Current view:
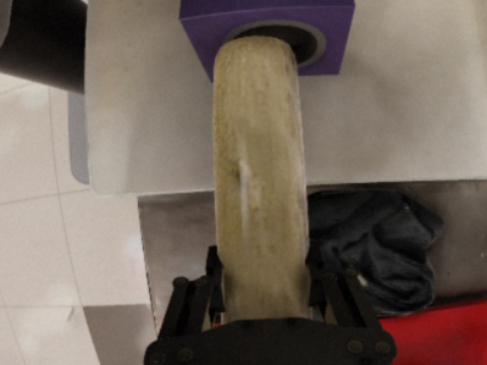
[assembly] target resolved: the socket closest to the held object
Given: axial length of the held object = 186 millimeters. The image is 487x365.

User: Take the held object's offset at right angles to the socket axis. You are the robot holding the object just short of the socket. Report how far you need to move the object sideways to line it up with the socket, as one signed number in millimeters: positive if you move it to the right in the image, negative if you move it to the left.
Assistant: +11.0 mm

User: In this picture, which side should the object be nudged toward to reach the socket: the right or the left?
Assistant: It should be nudged toward the right.

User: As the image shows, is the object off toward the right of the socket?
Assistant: No
